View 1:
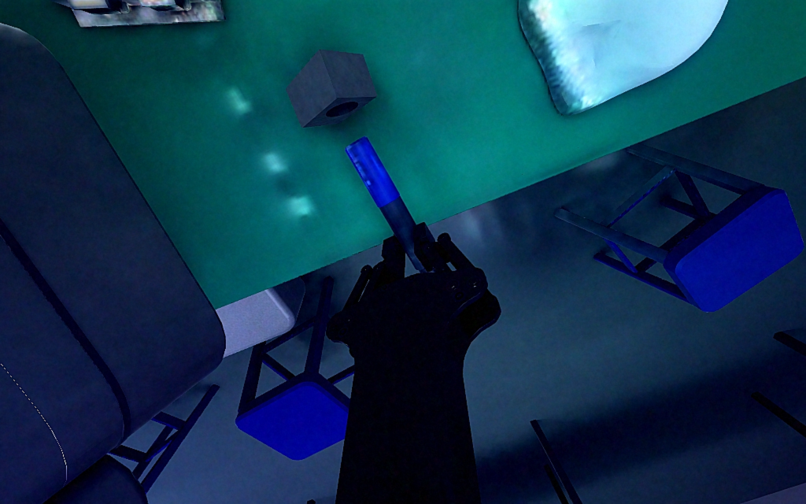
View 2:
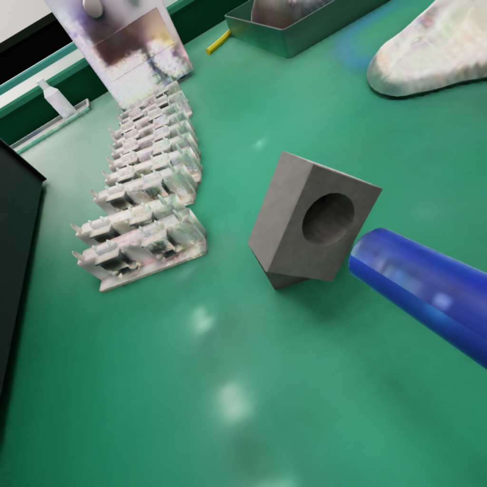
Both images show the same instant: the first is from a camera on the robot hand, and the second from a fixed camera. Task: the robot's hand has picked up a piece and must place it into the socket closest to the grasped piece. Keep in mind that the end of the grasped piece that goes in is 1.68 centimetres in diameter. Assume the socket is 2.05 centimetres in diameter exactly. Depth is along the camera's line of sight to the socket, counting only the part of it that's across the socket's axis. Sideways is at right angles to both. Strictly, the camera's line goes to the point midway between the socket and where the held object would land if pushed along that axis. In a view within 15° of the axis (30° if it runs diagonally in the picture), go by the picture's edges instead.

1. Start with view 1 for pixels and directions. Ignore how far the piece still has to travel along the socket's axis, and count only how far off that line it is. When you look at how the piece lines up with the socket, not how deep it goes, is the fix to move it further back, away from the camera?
No
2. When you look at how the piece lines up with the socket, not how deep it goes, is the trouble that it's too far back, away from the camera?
Yes
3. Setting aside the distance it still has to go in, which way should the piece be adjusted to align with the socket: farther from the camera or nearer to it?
Nearer
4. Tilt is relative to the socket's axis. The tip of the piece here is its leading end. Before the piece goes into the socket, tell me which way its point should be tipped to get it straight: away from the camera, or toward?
Away
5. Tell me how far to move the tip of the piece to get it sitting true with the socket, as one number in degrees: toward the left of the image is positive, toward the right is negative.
-10°
